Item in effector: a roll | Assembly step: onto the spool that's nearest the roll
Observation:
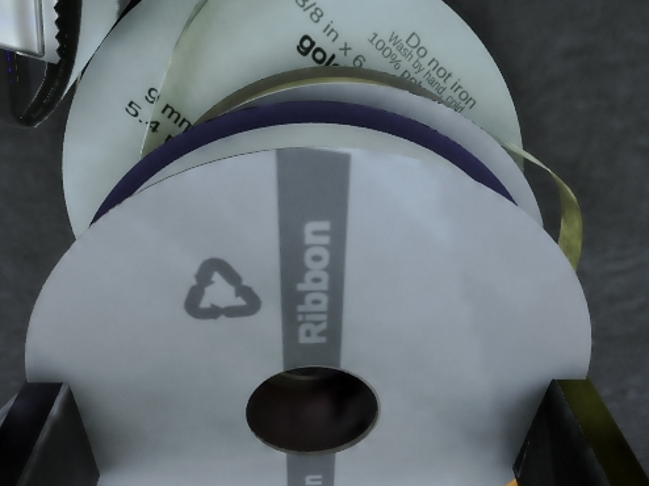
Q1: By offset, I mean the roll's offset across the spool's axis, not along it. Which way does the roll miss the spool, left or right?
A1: left
